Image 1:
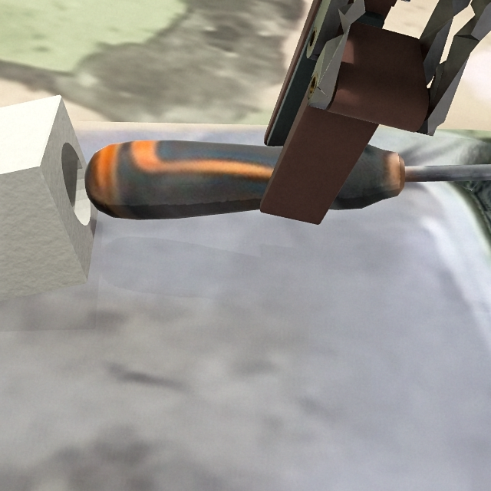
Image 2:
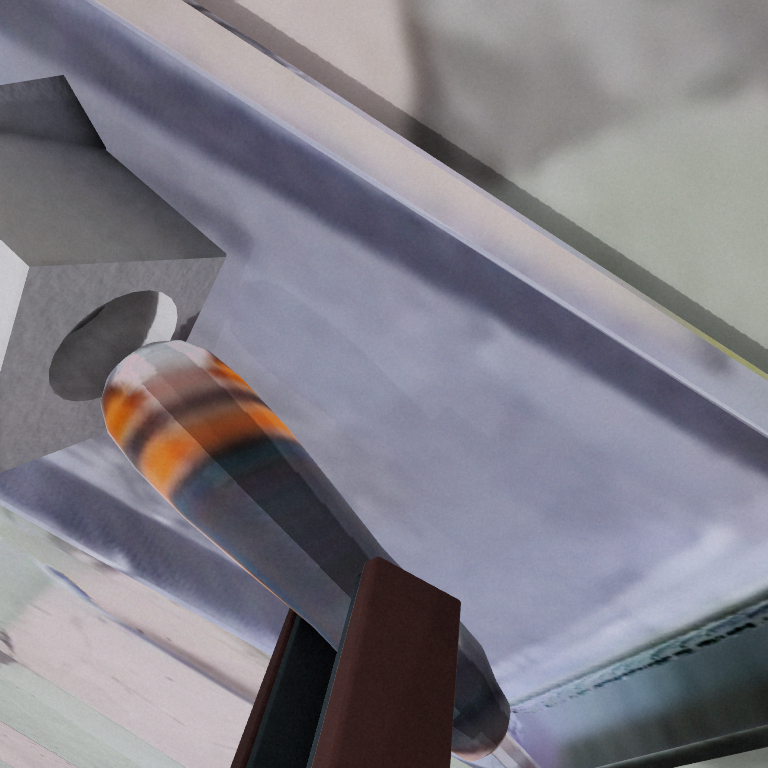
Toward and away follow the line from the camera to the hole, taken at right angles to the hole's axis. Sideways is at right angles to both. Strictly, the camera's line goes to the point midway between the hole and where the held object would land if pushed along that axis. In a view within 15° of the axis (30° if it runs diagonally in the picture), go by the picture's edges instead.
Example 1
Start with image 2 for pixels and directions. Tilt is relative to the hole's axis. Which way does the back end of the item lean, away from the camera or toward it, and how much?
Away from the camera, 11 degrees.

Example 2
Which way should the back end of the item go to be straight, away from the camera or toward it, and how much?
Toward the camera, 11 degrees.

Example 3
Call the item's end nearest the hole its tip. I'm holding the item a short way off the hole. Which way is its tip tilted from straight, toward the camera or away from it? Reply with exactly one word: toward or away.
toward

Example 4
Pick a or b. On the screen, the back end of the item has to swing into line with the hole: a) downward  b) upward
b

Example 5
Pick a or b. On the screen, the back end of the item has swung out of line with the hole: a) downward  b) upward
a
